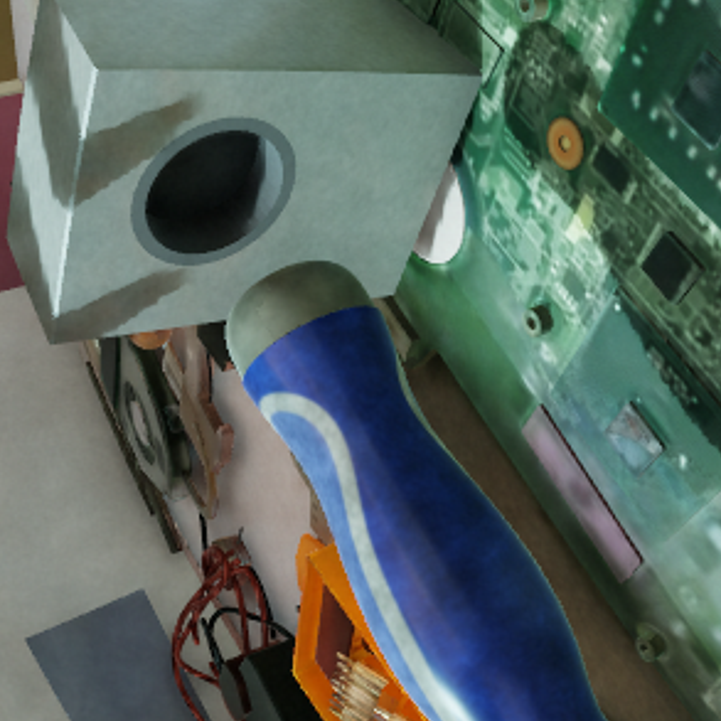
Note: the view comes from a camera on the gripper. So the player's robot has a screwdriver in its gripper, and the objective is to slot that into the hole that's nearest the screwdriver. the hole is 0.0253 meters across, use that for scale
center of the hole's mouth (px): [215, 194]
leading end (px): [277, 284]
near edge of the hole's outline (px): [183, 147]
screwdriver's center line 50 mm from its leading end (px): [441, 578]
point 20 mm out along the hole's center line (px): [267, 270]
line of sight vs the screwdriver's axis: 66°
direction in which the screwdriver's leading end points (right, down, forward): [-0.50, -0.78, 0.39]
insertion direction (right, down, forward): [-0.55, -0.59, 0.59]
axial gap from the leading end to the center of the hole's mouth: 23.4 mm
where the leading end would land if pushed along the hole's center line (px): [215, 195]
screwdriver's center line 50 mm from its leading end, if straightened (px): [464, 540]
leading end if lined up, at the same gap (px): [277, 284]
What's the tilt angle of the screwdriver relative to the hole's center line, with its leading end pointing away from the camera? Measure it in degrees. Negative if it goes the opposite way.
-14
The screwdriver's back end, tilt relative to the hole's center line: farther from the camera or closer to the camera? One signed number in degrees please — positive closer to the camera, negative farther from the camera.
-14
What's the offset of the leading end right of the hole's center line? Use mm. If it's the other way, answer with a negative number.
-0.1
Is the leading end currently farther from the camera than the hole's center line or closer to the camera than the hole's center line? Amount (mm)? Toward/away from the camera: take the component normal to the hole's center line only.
farther, 0.1 mm
